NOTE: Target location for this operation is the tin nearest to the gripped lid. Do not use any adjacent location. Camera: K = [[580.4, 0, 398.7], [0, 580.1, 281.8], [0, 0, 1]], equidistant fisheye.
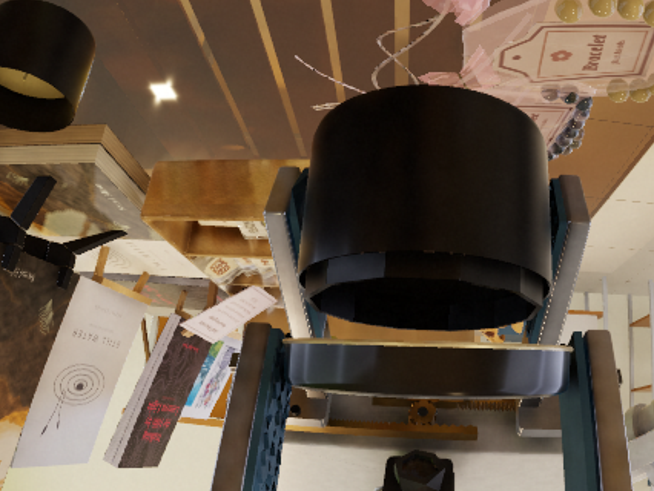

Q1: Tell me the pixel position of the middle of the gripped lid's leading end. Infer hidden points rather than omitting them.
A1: (427, 345)
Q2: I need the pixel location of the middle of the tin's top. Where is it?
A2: (423, 309)
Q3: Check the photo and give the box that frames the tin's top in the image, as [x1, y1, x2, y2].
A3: [306, 277, 542, 331]
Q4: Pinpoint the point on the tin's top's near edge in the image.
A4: (423, 277)
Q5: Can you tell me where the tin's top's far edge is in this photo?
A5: (422, 331)
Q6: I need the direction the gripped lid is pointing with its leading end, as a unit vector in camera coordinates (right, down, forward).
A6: [0.03, -0.99, 0.13]
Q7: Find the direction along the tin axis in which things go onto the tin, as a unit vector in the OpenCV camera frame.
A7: [0.05, -0.96, 0.26]
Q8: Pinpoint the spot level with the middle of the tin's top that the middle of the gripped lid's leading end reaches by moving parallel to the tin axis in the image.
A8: (429, 303)
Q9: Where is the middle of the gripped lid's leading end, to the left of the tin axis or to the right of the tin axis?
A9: right
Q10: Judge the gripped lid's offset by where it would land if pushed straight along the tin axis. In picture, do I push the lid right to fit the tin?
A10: No
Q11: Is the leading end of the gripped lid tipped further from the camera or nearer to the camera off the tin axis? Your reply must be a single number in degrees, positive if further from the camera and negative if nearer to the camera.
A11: -8
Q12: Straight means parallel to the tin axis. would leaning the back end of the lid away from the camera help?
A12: no
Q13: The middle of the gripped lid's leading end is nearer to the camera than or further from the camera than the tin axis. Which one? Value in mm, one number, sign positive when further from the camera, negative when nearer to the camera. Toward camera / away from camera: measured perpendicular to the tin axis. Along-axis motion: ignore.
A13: -7.5
